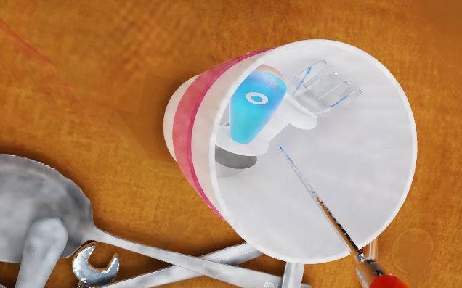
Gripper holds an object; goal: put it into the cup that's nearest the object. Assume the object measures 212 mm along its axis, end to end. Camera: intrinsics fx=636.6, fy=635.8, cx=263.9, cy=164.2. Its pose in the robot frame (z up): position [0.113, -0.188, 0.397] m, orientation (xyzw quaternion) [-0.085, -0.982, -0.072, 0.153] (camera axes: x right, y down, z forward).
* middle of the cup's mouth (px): (318, 154)
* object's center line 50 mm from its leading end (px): (309, 188)
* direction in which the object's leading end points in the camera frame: [-0.14, -0.25, 0.96]
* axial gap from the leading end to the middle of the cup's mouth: 2.7 mm
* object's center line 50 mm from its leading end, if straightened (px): (337, 166)
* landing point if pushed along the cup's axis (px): (279, 150)
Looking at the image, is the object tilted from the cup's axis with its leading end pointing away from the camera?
yes
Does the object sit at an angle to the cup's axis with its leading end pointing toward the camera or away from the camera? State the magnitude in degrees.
away, 7.8 degrees
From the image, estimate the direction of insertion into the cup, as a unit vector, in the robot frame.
[0.00, 0.00, -1.00]
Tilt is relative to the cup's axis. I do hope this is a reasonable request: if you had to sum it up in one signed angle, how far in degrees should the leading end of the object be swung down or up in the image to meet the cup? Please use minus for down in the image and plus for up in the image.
-10.1°
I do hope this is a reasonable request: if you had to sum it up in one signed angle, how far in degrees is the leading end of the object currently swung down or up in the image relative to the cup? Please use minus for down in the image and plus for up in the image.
+10.1°
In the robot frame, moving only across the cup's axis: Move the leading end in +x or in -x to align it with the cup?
-x
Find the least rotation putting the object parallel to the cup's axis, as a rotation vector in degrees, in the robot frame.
[6, -11, 0]
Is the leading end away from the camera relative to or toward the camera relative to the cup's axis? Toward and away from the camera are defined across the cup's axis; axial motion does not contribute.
toward
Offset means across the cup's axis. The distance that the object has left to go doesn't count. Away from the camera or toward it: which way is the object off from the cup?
toward
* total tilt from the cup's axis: 12.7 degrees
